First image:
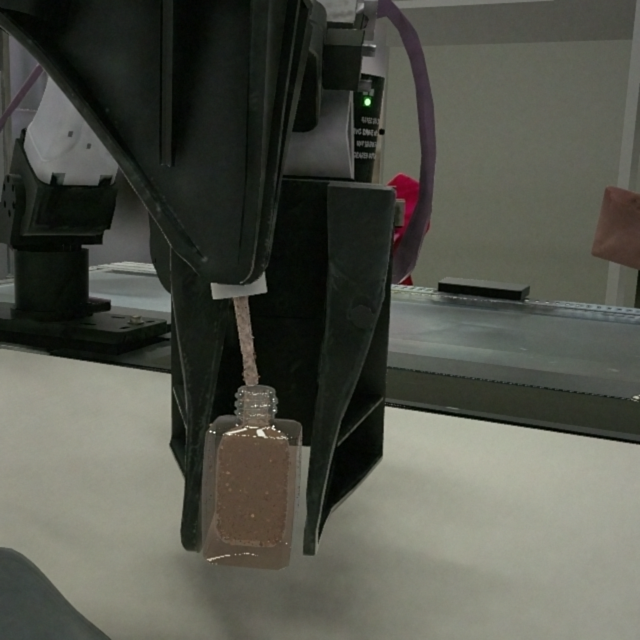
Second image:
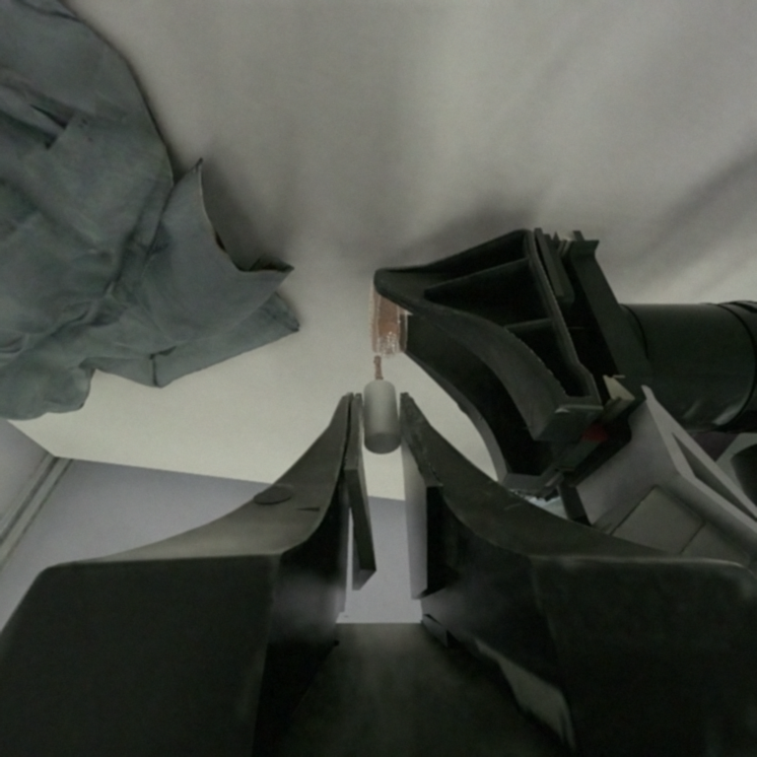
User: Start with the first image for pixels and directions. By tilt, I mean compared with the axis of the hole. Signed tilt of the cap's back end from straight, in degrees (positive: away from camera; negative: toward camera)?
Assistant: +7°
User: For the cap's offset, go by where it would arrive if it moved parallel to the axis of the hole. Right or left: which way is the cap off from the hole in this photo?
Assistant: It's off to the left.
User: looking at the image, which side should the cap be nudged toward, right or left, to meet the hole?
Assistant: right
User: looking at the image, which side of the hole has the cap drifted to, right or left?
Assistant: left
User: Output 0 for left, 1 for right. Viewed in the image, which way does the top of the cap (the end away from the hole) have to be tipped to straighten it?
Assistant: 1
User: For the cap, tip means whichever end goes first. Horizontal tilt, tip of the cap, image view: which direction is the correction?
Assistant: Left
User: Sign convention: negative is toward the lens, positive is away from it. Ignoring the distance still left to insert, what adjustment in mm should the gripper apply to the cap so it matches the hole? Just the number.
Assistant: 5
